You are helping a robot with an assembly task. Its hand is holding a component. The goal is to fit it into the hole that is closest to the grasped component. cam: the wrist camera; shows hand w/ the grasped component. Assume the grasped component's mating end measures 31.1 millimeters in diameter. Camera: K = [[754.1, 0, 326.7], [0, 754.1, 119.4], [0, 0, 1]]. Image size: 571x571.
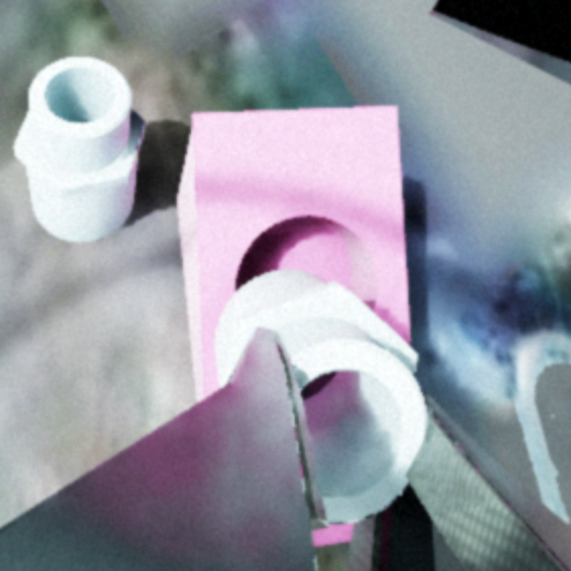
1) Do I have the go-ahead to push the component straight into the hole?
Not yet. Shift the component 5 mm right and 11 mm up in the image. Then push it straight in.
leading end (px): [286, 341]
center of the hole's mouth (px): [307, 288]
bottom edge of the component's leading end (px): [286, 415]
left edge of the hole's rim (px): [234, 290]
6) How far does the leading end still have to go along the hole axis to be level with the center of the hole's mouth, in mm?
Hard to tell from nearly end-on: about 0 to 7 mm. A look from the side would settle it.
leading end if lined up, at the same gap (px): [308, 289]
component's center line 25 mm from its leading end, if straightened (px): [303, 370]
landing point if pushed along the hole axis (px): [285, 339]
